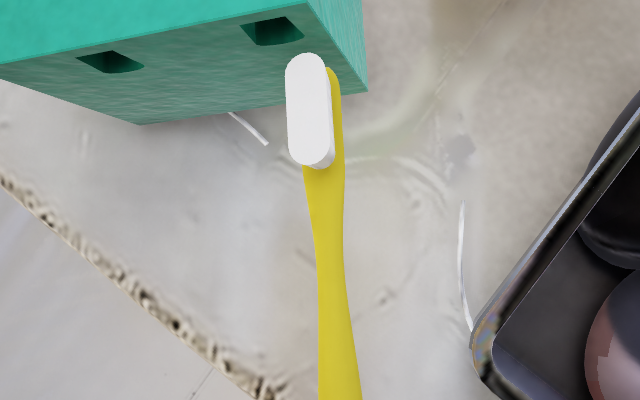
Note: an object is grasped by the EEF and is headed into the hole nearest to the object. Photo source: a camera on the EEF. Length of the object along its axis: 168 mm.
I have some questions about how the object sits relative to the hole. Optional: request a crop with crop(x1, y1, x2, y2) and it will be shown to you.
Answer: crop(170, 0, 430, 260)
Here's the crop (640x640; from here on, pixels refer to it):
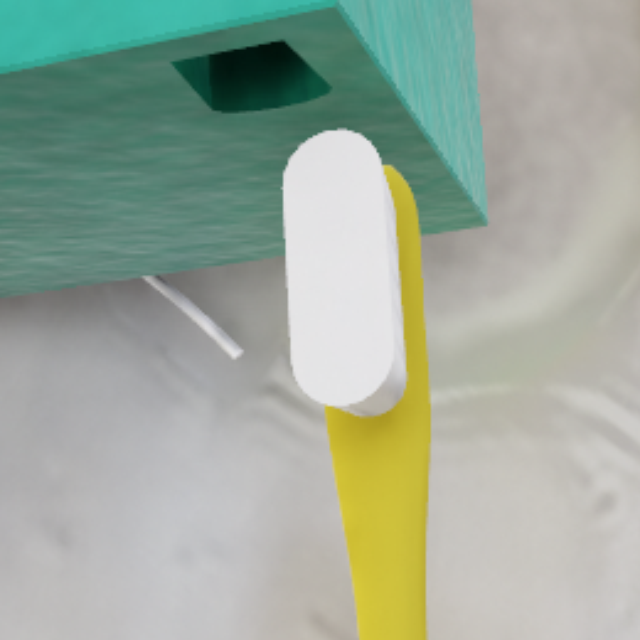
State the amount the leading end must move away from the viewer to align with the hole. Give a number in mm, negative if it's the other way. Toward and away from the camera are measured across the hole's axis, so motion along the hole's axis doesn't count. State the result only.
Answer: -0.1
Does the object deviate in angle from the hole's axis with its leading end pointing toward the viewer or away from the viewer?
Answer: away
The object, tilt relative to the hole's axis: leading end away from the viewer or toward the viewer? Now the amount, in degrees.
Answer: 7 deg away
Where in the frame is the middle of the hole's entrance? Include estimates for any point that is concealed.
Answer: [254, 81]
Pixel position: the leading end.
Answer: [348, 152]
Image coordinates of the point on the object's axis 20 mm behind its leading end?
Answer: [359, 327]
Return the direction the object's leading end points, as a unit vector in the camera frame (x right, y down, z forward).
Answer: [-0.06, -0.98, 0.21]
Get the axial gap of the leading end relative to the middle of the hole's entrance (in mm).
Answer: 8.6
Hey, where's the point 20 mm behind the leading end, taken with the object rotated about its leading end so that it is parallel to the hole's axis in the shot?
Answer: [360, 334]
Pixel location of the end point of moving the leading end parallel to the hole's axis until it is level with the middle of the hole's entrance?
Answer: [343, 76]
